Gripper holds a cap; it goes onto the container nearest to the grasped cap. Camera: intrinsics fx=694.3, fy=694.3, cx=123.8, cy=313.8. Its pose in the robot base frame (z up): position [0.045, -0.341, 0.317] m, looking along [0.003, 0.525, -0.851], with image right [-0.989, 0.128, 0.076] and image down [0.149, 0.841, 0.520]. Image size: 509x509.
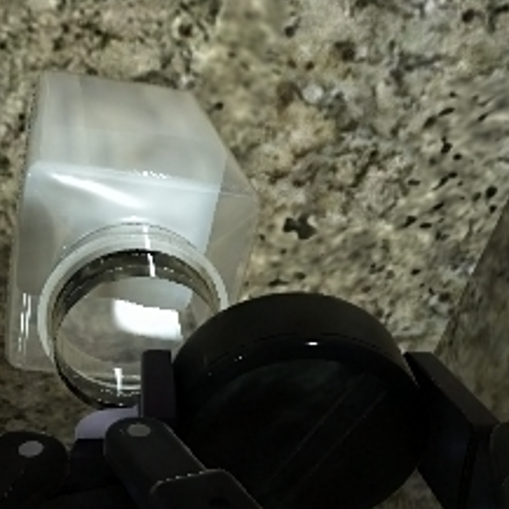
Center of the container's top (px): [138, 351]
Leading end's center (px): [283, 389]
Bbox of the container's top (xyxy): [49, 272, 227, 420]
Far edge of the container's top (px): [162, 417]
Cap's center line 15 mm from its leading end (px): [293, 433]
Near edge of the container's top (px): [111, 275]
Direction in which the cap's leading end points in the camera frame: [0.04, -0.54, 0.84]
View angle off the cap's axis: 40 deg
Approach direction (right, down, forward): [-0.08, -0.52, 0.85]
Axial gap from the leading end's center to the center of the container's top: 2.80 cm
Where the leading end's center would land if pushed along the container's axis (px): [254, 326]
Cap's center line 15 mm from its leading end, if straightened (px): [301, 432]
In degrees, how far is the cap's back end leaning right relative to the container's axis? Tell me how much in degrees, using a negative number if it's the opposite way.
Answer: -7
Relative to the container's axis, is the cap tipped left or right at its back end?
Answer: Left
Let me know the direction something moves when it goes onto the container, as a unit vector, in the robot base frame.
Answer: [0.00, 0.00, -1.00]
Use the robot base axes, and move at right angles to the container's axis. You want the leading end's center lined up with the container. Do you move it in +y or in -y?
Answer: +y
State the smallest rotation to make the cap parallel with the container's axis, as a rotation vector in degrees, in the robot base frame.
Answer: [1, -7, 0]
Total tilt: 7 deg
